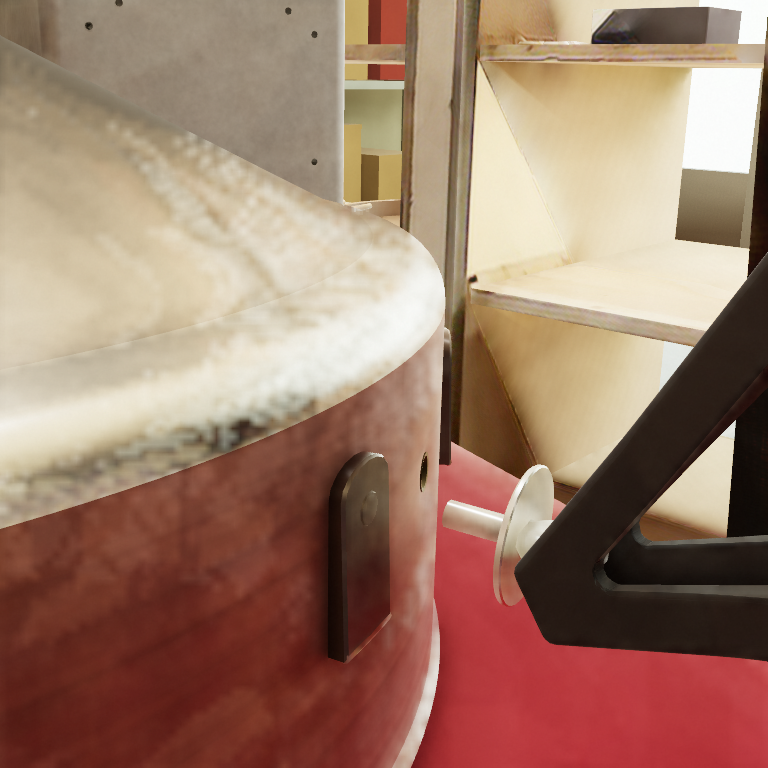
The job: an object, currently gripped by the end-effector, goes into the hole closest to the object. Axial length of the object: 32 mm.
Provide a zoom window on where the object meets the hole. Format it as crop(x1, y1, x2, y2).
crop(390, 410, 560, 580)
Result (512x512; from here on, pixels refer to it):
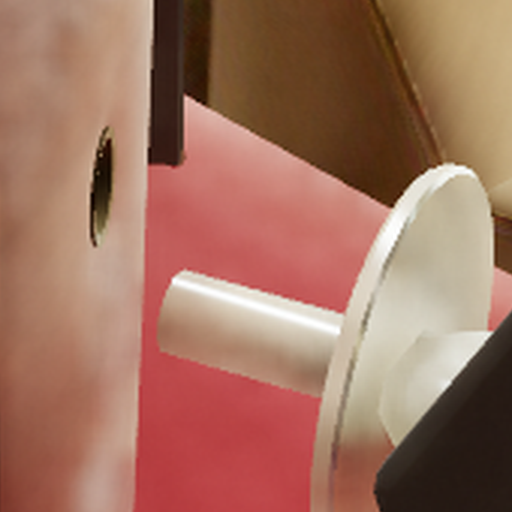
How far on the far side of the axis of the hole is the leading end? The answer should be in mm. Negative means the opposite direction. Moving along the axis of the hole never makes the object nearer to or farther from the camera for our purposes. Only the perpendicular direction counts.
1.6
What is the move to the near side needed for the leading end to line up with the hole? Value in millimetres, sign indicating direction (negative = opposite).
1.6
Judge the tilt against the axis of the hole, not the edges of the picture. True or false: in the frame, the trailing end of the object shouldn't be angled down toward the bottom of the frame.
True
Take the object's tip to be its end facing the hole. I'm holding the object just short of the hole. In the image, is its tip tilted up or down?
Up
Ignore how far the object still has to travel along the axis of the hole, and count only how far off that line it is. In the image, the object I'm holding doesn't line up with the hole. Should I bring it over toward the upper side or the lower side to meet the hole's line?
upper
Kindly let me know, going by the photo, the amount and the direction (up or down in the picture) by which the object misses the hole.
Down, 7.5 mm
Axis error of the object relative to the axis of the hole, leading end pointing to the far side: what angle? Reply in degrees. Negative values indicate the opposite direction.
14
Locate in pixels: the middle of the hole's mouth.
(106, 187)
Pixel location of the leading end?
(175, 311)
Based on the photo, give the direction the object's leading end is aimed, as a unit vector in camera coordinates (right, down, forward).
[-0.87, -0.20, 0.44]
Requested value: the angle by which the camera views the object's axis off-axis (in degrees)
69
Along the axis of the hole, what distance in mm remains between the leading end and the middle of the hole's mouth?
5.1 mm
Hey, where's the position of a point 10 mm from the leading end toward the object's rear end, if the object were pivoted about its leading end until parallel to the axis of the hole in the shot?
(330, 328)
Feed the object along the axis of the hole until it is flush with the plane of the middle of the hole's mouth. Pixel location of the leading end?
(98, 303)
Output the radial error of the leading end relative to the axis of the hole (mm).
7.7
